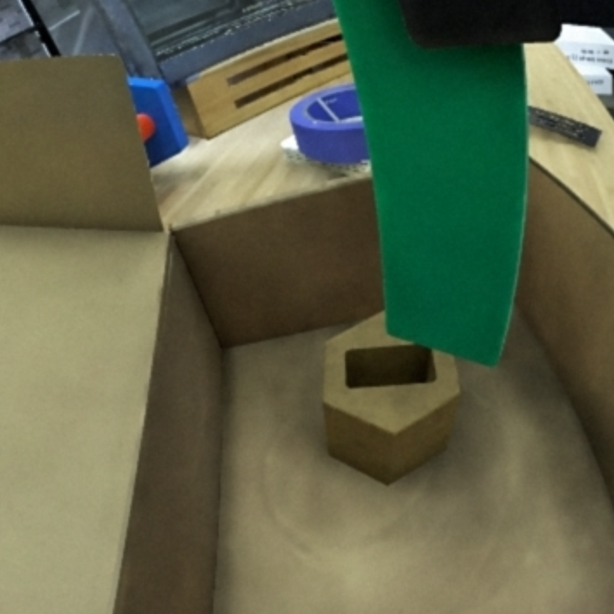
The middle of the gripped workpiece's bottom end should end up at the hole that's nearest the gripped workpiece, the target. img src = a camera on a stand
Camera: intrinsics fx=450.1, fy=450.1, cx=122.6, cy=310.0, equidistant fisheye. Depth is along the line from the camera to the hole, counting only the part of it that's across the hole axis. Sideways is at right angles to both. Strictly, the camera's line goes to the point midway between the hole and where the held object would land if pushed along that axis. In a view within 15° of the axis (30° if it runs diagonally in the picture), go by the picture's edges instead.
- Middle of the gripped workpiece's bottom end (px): (448, 328)
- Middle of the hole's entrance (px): (389, 365)
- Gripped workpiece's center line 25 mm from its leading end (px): (453, 238)
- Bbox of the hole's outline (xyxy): [344, 342, 437, 388]
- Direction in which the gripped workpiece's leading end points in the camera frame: [0.40, 0.73, 0.56]
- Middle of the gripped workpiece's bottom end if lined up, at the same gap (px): (388, 282)
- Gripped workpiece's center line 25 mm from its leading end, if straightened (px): (454, 238)
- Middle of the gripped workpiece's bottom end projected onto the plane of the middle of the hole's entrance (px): (435, 411)
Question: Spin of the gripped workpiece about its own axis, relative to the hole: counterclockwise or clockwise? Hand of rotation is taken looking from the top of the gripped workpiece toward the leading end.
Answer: Clockwise
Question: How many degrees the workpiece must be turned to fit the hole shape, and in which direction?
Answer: 28° counterclockwise
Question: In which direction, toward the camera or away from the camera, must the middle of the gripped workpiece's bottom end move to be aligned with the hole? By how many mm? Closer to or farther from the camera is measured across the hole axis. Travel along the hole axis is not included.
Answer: 16 mm away
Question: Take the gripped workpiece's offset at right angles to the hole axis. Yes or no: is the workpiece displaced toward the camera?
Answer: Yes
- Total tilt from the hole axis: 1°
